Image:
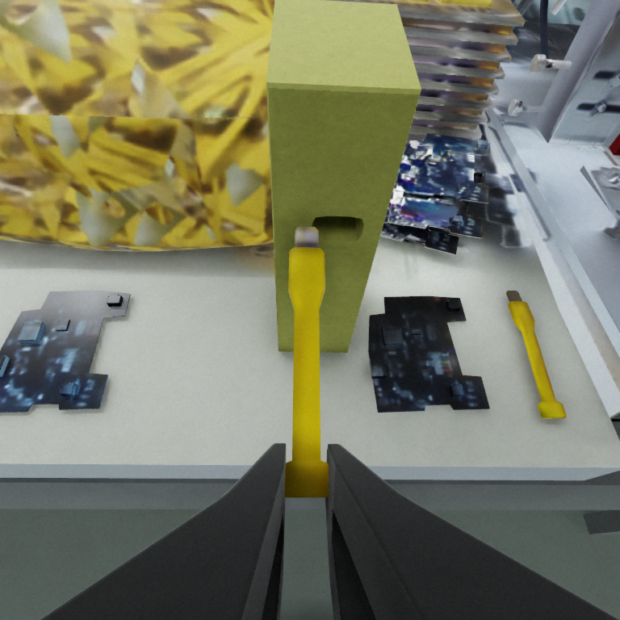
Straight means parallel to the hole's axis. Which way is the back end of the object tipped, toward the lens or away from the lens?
Away from the lens
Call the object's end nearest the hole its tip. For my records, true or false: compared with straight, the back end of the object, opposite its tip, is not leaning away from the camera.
False
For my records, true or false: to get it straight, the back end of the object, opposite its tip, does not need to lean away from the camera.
True
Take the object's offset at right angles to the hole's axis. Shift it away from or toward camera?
Away
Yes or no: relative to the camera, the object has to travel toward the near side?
No
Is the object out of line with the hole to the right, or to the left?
left
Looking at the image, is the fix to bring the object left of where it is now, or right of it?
The fix is to bring it right.
